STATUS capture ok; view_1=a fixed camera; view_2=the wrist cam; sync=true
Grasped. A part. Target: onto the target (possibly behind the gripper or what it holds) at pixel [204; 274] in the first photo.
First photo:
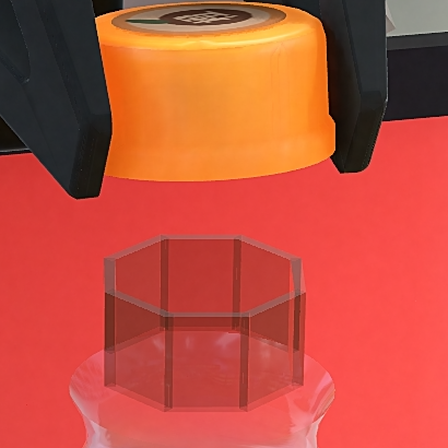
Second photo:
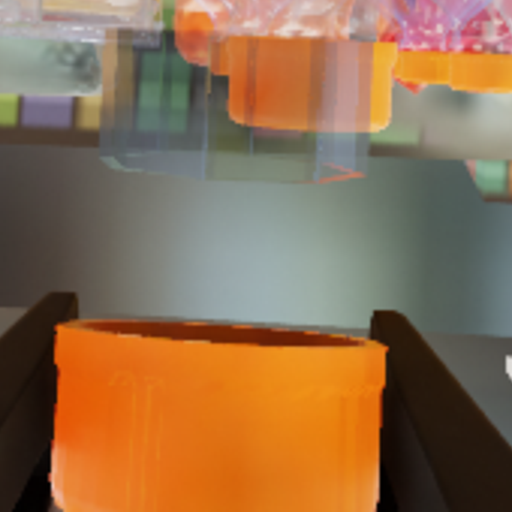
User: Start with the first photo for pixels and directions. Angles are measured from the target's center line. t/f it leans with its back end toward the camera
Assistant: false

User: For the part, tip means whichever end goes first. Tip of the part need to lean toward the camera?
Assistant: No

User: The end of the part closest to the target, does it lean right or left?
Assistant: It leans right.
